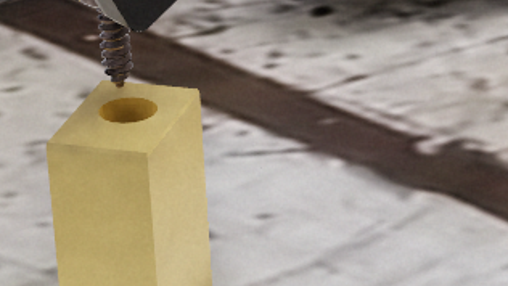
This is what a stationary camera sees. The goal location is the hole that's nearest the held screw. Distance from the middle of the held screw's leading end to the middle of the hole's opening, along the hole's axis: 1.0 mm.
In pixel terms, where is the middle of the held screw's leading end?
[120, 86]
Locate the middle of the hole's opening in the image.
[128, 110]
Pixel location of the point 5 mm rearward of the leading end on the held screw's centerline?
[117, 54]
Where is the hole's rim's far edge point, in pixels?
[127, 97]
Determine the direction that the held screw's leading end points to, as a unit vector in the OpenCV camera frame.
[0.04, 0.89, 0.45]
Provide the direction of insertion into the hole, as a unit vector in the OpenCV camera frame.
[0.04, 0.90, 0.44]
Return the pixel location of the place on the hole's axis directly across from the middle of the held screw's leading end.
[127, 103]
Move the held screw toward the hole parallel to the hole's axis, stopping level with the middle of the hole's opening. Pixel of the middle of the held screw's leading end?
[120, 92]
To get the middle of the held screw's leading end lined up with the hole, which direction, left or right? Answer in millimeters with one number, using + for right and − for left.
0.9
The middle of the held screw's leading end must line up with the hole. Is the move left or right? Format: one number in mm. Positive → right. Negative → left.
0.9
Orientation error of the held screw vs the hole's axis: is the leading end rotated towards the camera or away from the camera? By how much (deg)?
Away, 1°
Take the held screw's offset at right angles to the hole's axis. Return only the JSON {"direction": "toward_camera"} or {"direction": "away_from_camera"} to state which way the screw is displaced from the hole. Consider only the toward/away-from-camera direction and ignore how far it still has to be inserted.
{"direction": "away_from_camera"}
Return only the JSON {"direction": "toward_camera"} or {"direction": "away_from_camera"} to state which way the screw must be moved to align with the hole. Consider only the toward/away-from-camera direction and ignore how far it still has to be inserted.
{"direction": "toward_camera"}
